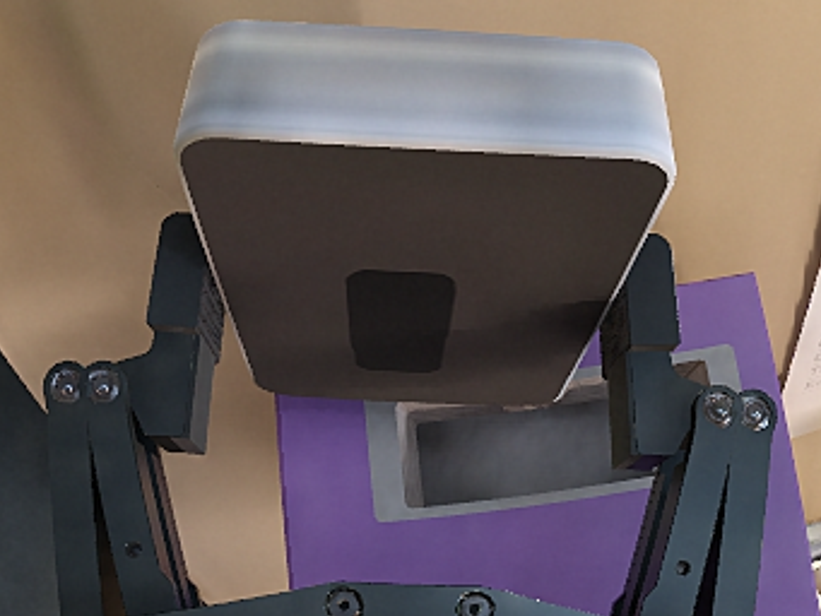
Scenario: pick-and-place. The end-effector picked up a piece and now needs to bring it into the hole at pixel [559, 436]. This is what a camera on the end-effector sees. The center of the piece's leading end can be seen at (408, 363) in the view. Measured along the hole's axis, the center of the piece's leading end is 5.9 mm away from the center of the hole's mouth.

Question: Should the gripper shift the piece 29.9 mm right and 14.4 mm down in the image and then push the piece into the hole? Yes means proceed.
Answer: No. Tilt the piece's rear end 8 degrees left and 10 degrees down in the image, pivoting on its leading end. Turn it 7 degrees counterclockwise, as seen from its rear end. Then make that move, and slide it straight in.
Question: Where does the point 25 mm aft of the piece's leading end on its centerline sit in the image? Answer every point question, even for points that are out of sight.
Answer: (411, 312)
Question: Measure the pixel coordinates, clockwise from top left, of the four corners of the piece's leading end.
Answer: (277, 316), (541, 328), (544, 407), (268, 395)
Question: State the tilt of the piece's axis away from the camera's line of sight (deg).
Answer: 21
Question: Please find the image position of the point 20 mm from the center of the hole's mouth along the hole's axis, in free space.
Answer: (564, 423)
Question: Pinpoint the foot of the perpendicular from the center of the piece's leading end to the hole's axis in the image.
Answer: (560, 432)
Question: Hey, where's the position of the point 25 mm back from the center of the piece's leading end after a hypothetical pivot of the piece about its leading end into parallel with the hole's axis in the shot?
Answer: (390, 335)
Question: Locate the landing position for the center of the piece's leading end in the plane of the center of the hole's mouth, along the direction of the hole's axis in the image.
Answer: (411, 368)
